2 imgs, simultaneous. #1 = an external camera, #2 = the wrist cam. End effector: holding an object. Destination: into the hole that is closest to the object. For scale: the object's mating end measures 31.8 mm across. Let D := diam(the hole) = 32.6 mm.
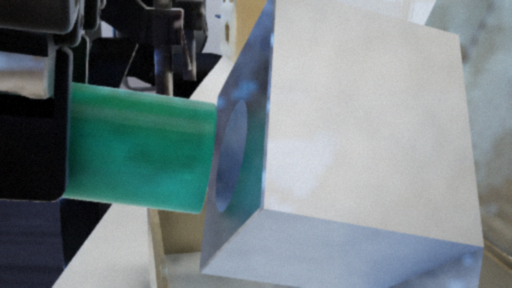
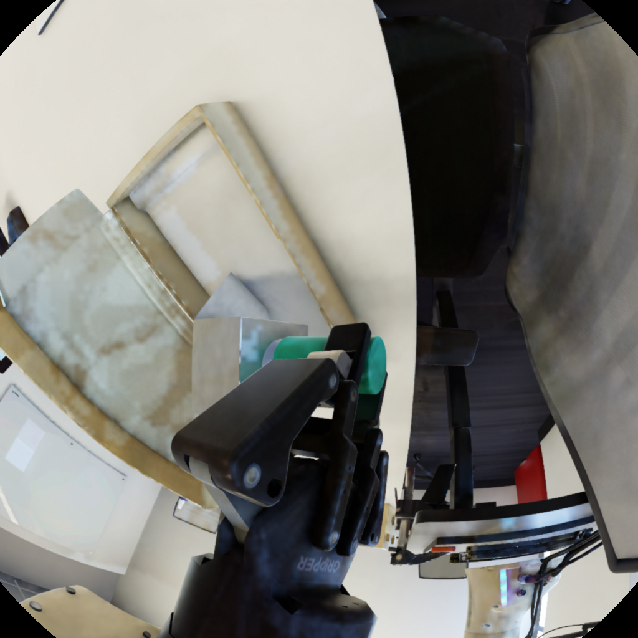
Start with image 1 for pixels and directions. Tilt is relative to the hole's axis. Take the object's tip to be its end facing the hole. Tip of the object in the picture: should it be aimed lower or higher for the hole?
lower

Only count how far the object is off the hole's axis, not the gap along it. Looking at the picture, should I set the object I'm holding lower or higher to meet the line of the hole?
higher

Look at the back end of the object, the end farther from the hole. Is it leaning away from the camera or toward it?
Away

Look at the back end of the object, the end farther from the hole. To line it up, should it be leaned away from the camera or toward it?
Toward it
